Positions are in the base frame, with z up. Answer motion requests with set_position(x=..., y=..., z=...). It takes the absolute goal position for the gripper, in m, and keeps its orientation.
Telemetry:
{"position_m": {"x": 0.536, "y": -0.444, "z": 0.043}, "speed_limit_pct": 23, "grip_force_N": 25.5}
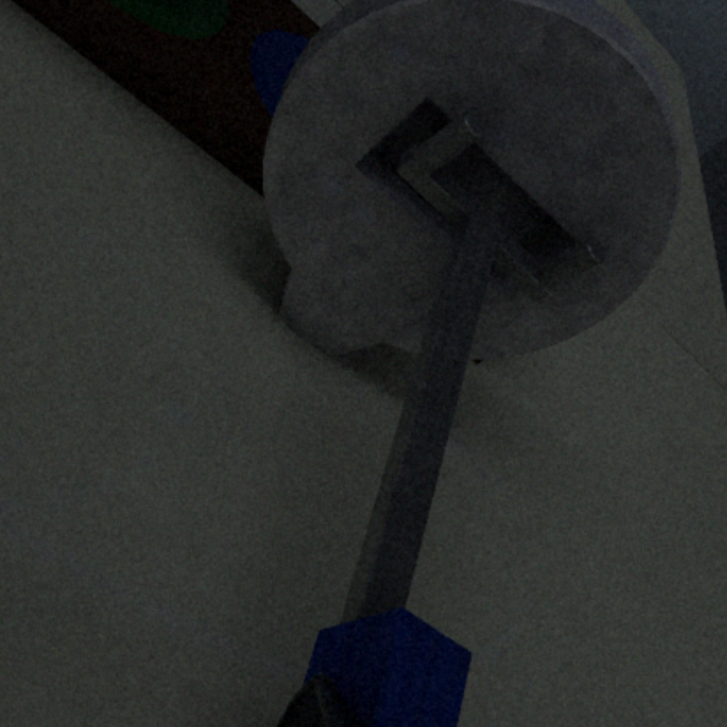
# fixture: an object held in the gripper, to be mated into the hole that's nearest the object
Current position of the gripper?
{"x": 0.536, "y": -0.444, "z": 0.043}
